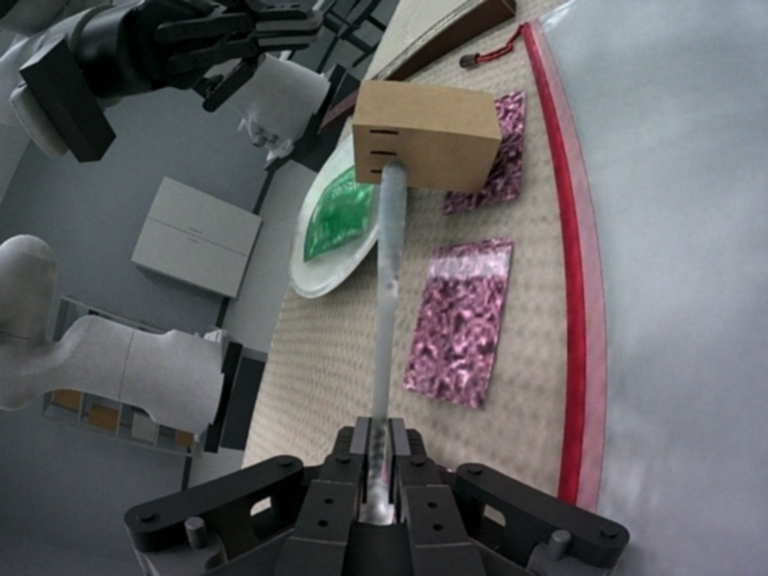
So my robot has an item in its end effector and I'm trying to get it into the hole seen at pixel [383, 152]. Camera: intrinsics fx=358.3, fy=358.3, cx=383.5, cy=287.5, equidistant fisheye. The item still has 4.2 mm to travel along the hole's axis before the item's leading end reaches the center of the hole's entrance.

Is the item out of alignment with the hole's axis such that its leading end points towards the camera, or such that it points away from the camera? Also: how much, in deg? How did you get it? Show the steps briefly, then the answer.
If it were straight, the item would be seen about 46° from end-on
It's seen about 56° from end-on
Its back end leans 56 - 46 = 10° away from the camera, so its leading end points towards the camera
So: 10° towards
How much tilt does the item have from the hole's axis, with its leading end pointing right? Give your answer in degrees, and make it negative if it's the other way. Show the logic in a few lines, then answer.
Leading end at (395, 160)
50 mm back along its center line: (390, 250)
If it were straight, that would be at (388, 241)
The difference has a component of 2.6 px right
At about 2.21 px/mm, that's 2.6 / 2.21 = 1.2 mm
Its back end leans asin(1.2 / 50) = 1° that way, so its leading end points left
So: -1
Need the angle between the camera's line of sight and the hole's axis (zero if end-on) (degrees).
45
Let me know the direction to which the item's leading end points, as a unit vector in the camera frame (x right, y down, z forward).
[0.06, -0.97, 0.23]
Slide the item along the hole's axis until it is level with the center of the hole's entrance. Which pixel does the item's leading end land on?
(395, 154)
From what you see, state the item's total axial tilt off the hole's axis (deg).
10
